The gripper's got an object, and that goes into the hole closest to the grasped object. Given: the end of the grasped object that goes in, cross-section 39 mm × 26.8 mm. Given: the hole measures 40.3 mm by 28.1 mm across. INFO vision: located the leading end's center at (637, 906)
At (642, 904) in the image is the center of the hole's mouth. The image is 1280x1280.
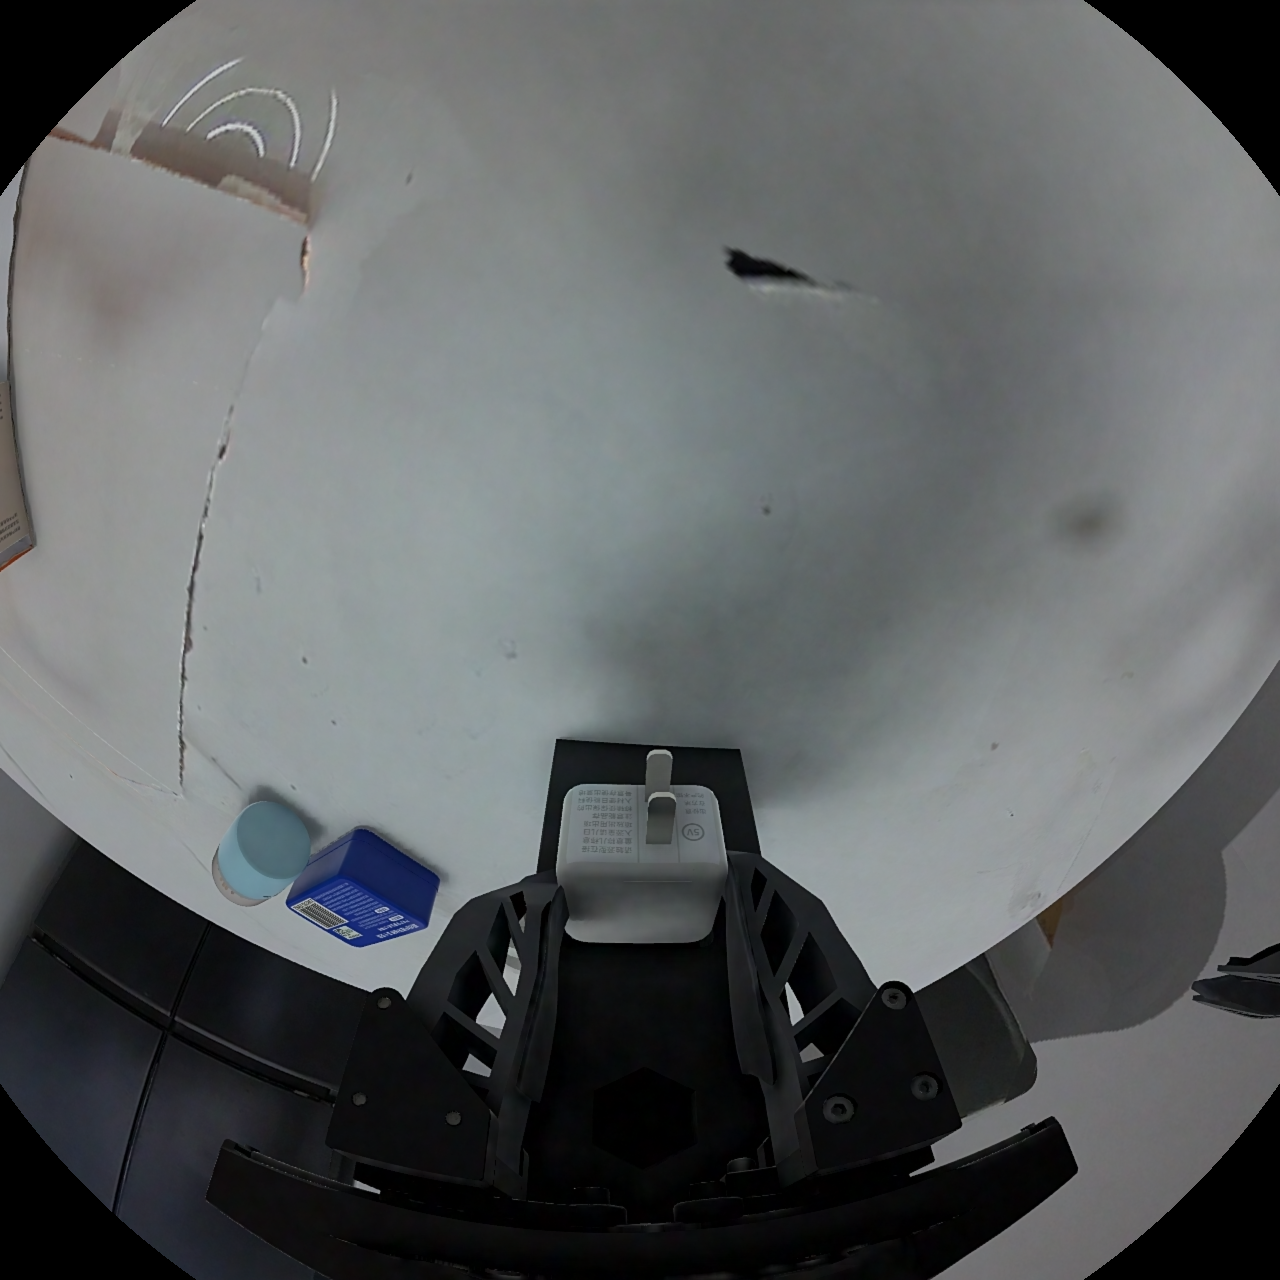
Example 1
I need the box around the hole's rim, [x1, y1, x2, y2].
[569, 861, 714, 946]

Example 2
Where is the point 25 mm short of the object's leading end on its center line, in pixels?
(640, 855)

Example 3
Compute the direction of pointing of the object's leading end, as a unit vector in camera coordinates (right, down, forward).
[-0.04, 0.86, 0.51]

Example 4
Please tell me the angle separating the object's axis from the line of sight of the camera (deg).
31 degrees

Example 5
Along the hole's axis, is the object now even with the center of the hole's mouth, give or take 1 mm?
no

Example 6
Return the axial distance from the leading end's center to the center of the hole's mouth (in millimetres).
4.3 mm

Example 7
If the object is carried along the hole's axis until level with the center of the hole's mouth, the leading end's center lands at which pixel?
(636, 912)

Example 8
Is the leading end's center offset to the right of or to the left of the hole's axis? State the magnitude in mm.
left, 1.4 mm

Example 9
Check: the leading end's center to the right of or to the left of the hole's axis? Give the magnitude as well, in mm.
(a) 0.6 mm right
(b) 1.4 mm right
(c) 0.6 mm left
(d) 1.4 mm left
d

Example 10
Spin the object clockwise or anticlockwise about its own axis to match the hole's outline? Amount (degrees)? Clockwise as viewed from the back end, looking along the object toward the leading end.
0 degrees

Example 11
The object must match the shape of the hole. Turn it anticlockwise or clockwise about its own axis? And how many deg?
0 degrees

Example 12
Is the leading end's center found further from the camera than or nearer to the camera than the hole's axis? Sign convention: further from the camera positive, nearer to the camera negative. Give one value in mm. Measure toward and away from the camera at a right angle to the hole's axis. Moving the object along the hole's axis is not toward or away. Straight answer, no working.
-3.3

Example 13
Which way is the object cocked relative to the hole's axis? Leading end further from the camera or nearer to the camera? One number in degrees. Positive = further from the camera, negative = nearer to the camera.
-1

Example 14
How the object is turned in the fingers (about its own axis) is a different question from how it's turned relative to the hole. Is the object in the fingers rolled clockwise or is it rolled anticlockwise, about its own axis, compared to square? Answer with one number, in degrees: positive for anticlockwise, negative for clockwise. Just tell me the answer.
-1
